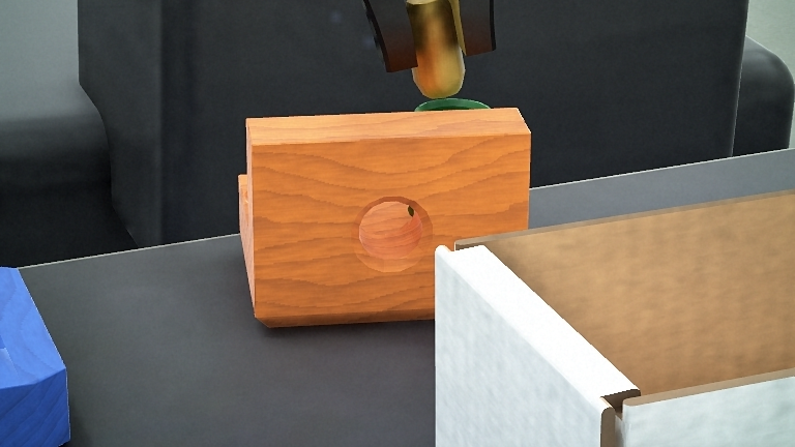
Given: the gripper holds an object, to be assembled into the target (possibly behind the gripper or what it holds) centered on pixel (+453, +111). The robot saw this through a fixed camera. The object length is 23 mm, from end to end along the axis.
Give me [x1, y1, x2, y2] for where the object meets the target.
[330, 0, 540, 210]
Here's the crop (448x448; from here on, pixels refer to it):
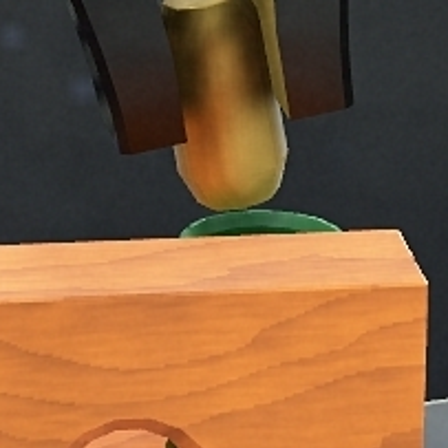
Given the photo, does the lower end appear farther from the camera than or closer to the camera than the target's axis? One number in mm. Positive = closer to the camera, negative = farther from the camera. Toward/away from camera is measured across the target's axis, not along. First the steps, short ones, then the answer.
Lower end at [239, 196], target at [263, 238]
Gap along the axis ≈ 3.3 mm
Pushed straight in, it lands at [239, 225]
Its miss has a component of 12.1 px farther from the camera
Scale that way ≈ 3.18 px/mm
Offset = 12.1 / 3.18 = 3.8 mm
Answer: -3.8
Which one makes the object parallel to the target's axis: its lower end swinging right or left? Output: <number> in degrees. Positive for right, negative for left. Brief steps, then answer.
Lower end at [239, 196]
20 mm back along its center line: [206, 20]
If it were straight, that would be at [242, 16]
The difference has a component of 35.8 px left
At about 9.51 px/mm, that's 35.8 / 9.51 = 3.8 mm
Its tail end leans asin(3.8 / 20) = 11° that way, so its lower end points right
Answer: -11
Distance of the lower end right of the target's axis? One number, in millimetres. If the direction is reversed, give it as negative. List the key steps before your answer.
Lower end at [239, 196], target at [263, 238]
Gap along the axis ≈ 3.3 mm
Pushed straight in, it lands at [239, 225]
Its miss has a component of 24.4 px left
Scale that way ≈ 9.37 px/mm
Offset = 24.4 / 9.37 = 2.6 mm
Answer: -2.6
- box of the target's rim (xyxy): [191, 213, 335, 262]
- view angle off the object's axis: 70°
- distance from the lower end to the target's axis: 4.6 mm
